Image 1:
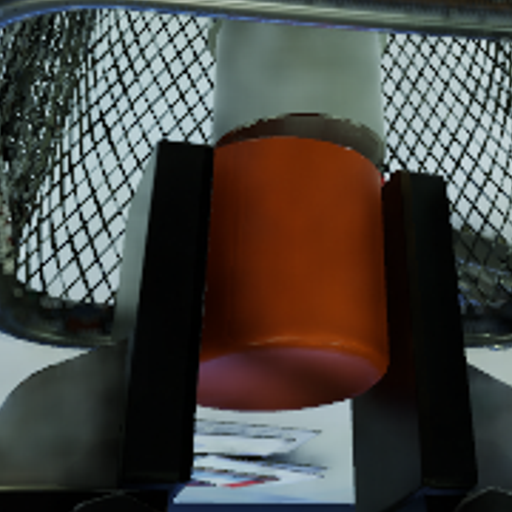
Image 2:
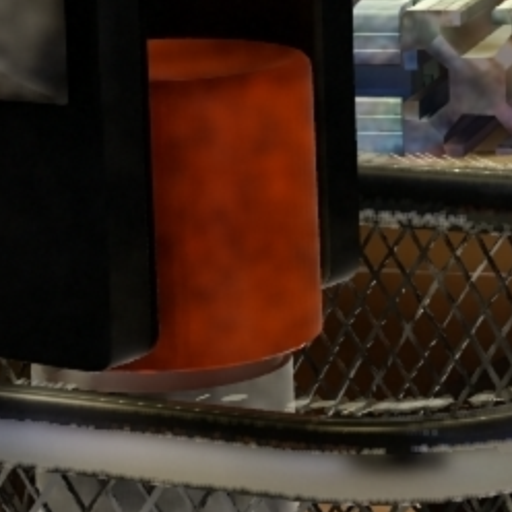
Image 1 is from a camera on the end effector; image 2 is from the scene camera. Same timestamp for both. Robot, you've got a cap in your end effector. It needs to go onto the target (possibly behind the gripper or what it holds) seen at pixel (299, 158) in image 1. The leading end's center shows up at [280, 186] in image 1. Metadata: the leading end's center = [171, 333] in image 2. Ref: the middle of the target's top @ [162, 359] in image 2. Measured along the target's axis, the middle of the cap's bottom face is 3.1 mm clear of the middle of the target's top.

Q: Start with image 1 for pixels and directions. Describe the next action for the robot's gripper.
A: Shift the cap 2.5 mm to the right and 1.9 mm toward the viewer. Then push it straight on.
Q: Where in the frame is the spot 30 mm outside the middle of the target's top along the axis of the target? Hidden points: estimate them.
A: [300, 390]
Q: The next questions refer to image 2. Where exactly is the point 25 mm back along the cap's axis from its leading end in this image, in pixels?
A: [159, 60]
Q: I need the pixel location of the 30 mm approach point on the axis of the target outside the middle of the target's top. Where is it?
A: [148, 34]
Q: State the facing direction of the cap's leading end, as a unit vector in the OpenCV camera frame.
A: [0.03, 0.98, 0.18]
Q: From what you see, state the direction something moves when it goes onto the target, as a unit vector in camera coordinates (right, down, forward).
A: [0.03, 0.99, 0.17]
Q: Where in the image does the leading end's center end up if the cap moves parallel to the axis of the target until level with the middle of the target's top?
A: [172, 366]
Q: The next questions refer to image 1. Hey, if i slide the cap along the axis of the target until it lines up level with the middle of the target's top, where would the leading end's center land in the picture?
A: [280, 165]
